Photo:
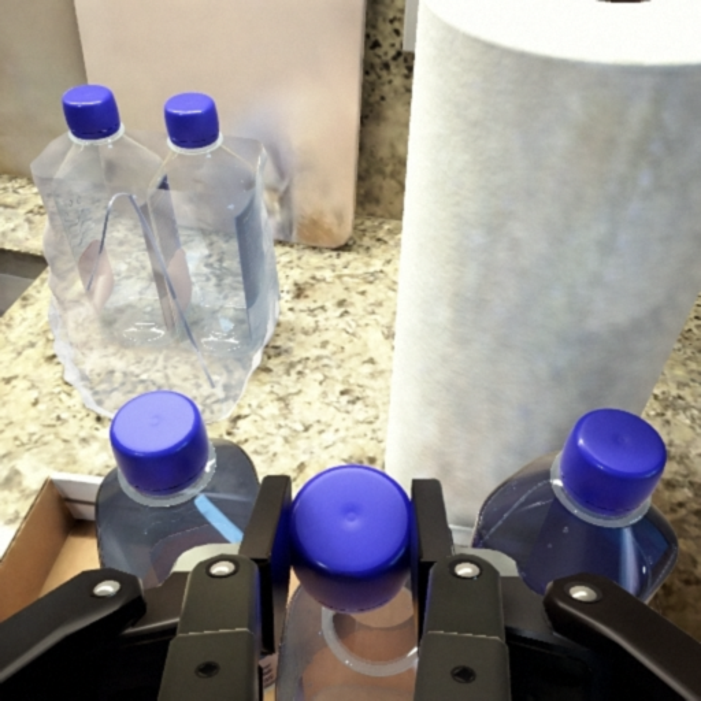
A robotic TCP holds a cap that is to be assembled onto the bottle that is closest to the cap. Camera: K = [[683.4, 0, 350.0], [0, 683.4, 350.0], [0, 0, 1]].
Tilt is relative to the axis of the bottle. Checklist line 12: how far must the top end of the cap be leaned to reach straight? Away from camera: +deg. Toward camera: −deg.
6°

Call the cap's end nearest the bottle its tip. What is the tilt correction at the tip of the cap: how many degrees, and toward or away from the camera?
6° toward the camera

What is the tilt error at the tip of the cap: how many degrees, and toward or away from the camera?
6° away from the camera

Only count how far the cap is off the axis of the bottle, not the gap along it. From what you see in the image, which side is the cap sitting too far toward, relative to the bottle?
The left

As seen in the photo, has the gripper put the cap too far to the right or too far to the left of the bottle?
It has put it too far to the left.

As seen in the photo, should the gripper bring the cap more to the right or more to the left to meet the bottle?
It should bring it more to the right.

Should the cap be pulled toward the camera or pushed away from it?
pushed
